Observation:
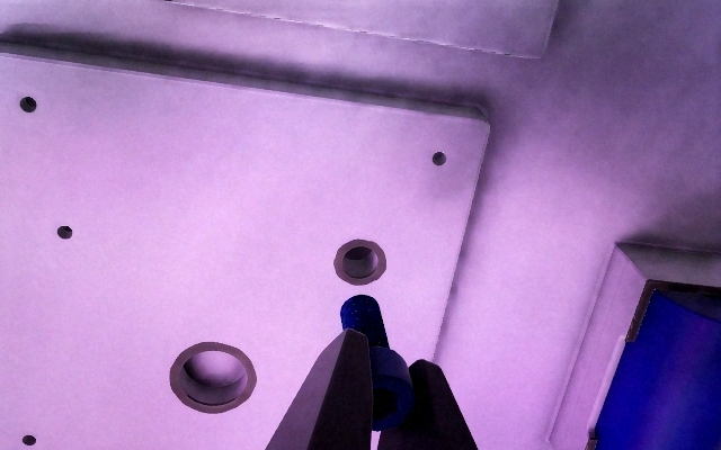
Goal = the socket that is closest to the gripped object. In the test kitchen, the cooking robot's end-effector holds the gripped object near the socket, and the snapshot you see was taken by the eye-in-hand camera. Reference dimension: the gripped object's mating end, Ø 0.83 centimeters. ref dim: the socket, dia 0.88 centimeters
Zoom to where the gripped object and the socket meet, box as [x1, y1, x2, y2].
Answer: [200, 170, 460, 430]
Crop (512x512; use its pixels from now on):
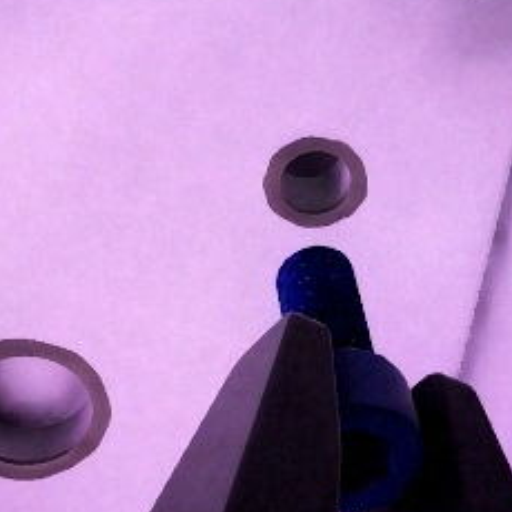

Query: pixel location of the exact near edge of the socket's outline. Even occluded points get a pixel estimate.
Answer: (308, 151)

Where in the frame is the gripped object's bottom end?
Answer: (314, 275)

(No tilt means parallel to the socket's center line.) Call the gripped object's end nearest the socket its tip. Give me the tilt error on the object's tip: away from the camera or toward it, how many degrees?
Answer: Toward the camera, 3°

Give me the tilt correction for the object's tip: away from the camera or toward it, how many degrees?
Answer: Away from the camera, 3°

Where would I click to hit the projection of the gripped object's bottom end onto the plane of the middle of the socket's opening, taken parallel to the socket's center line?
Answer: (288, 145)

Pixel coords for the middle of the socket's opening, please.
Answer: (315, 183)

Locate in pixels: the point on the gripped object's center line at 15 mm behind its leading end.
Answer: (330, 364)

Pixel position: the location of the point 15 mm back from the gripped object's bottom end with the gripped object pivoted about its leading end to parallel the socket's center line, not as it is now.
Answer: (330, 357)

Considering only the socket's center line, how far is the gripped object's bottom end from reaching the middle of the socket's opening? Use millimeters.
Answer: 30.4 mm

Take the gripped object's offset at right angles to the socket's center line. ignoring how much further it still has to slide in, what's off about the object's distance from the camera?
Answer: it's too close

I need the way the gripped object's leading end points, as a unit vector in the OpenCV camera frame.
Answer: [-0.11, -0.47, 0.88]
